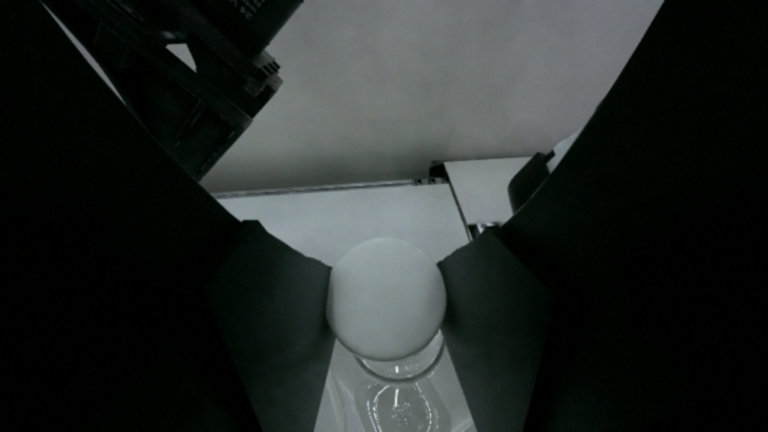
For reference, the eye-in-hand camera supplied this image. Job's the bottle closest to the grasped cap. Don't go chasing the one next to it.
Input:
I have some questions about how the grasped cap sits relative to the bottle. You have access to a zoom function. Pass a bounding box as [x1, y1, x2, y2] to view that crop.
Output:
[290, 232, 490, 432]
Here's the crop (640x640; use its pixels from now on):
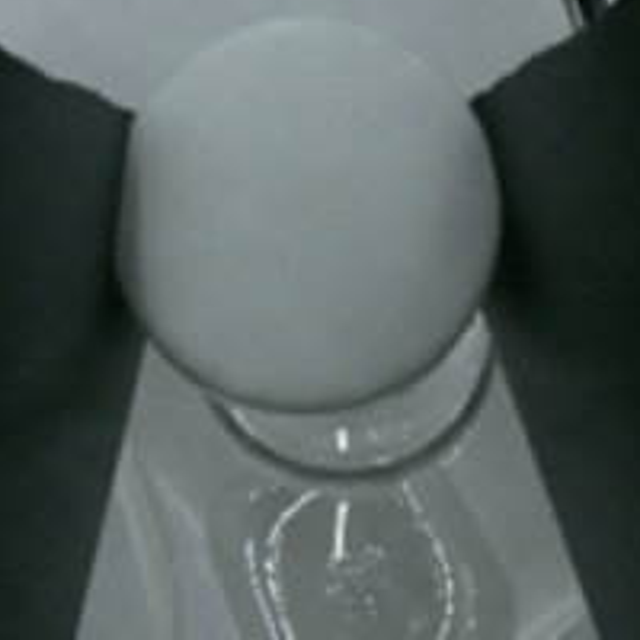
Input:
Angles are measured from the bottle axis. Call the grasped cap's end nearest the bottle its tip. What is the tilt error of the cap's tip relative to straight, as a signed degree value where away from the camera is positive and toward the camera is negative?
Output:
+12°
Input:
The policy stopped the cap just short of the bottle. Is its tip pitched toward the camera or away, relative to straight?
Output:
Its tip is pitched away from the camera.
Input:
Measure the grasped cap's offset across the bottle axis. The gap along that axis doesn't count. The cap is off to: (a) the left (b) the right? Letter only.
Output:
a
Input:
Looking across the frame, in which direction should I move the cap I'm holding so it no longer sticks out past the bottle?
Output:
To the right.
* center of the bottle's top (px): (339, 260)
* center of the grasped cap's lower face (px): (305, 220)
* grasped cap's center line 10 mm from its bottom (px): (303, 192)
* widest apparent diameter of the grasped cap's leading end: 368 px
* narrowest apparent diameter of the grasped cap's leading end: 355 px
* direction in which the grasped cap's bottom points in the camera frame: [0.02, 0.55, 0.83]
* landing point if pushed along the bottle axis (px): (310, 262)
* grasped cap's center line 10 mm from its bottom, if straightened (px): (300, 173)
